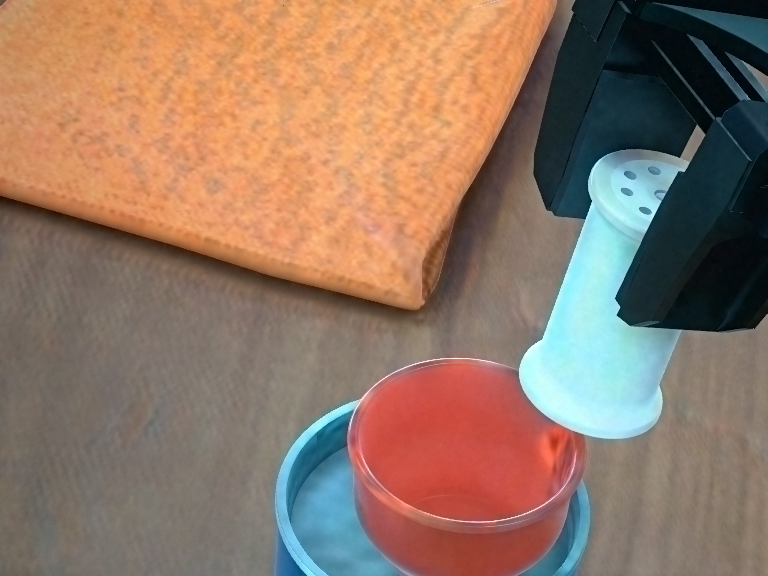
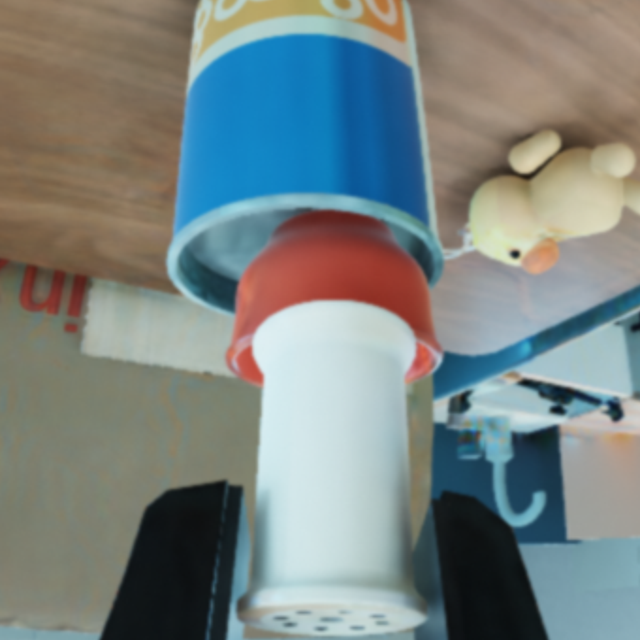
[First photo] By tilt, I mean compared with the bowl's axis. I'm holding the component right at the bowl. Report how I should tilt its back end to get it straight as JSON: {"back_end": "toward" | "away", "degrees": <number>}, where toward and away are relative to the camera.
{"back_end": "toward", "degrees": 7}

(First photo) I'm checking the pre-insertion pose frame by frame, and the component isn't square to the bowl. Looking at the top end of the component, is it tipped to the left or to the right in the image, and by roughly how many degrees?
To the right, about 9°

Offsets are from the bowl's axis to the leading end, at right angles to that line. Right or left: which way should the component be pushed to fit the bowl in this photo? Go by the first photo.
It should be pushed to the left.

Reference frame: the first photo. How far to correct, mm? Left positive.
22 mm

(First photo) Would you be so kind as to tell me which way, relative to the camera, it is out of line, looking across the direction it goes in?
Away from the camera

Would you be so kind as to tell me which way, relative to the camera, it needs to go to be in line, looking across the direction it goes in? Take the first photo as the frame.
Toward the camera
